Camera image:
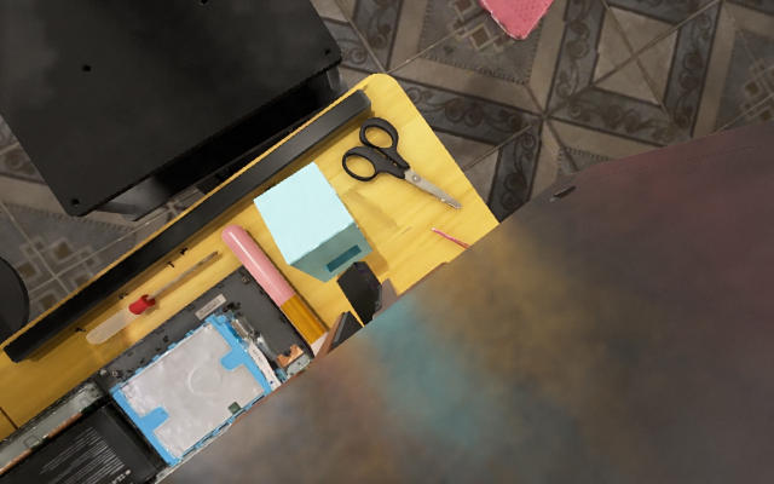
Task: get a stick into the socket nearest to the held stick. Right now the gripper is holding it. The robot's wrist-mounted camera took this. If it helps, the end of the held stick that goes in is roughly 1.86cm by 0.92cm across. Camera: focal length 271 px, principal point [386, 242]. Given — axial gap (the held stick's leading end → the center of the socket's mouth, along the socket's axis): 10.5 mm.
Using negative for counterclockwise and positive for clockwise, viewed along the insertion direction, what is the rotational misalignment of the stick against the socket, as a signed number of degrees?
-31°

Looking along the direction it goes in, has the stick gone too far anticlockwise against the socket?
Yes

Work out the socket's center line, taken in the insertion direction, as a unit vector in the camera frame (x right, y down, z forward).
[-0.55, -0.76, 0.34]

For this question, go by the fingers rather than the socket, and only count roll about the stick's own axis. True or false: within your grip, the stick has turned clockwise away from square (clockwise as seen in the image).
False

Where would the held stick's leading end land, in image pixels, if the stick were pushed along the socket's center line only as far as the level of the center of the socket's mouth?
[340, 255]

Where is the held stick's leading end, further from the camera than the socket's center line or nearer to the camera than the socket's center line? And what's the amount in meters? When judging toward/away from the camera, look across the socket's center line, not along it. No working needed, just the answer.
0.0061 m nearer

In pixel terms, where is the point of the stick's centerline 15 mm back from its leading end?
[363, 292]

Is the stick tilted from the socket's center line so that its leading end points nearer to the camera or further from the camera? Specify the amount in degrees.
0°

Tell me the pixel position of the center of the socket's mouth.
[342, 259]

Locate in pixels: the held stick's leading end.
[349, 270]
